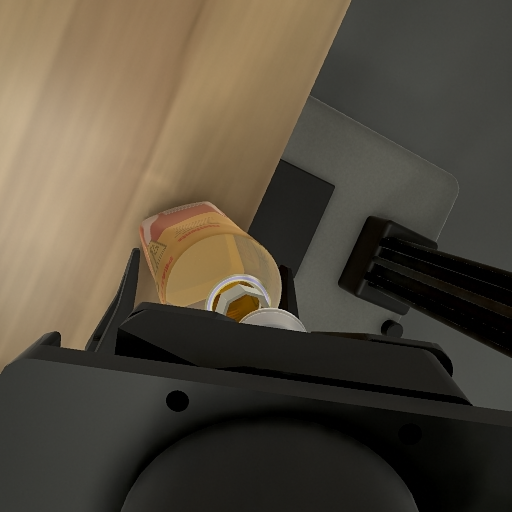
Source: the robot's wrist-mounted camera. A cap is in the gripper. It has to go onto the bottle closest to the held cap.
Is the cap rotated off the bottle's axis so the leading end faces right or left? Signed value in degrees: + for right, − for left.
18.2
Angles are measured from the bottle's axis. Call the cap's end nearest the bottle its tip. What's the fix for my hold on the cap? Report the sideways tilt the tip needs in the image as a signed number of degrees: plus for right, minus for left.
-18.2°
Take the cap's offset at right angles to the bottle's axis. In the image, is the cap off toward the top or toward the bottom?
Bottom
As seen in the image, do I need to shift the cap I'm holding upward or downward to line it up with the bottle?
upward
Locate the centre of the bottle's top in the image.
x=247, y=317
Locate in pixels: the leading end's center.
x=270, y=344
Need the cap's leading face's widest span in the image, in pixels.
78 px
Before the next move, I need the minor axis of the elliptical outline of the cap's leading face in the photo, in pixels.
73 px
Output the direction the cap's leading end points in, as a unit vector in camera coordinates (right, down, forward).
[0.03, -0.21, 0.98]
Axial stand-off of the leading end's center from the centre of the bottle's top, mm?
32 mm
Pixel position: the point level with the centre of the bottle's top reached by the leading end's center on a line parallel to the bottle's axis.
x=247, y=318
